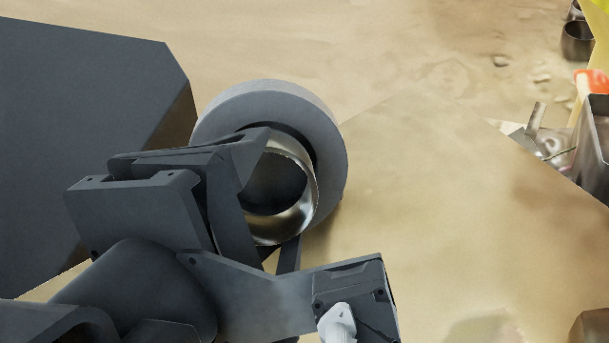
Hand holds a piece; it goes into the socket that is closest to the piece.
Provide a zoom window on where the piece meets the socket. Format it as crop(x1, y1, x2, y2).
crop(180, 80, 360, 260)
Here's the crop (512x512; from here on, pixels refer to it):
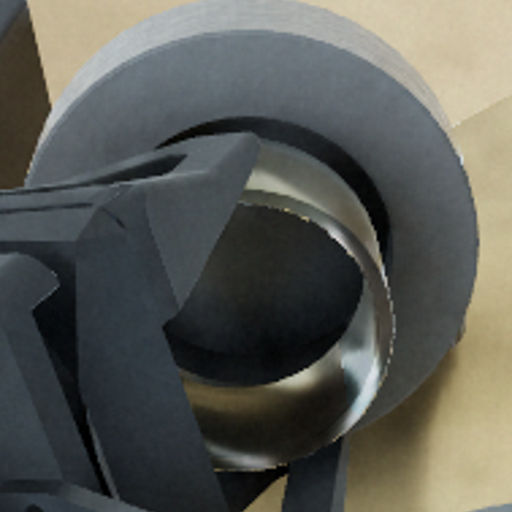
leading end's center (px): [237, 272]
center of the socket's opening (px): [249, 254]
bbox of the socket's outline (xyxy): [103, 117, 393, 383]
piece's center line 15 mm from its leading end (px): [238, 303]
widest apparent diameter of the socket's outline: 290 px
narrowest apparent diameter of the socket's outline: 265 px
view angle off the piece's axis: 22 deg
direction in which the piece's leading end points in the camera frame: [-0.07, -0.37, 0.93]
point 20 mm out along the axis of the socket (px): [248, 295]
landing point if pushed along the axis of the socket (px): [237, 249]
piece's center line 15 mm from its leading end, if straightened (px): [236, 304]
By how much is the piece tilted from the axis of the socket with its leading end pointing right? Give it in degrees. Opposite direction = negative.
-1
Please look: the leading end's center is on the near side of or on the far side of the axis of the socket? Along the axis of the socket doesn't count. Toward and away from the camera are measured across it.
near side
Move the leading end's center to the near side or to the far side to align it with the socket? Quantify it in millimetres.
1.1 mm to the far side
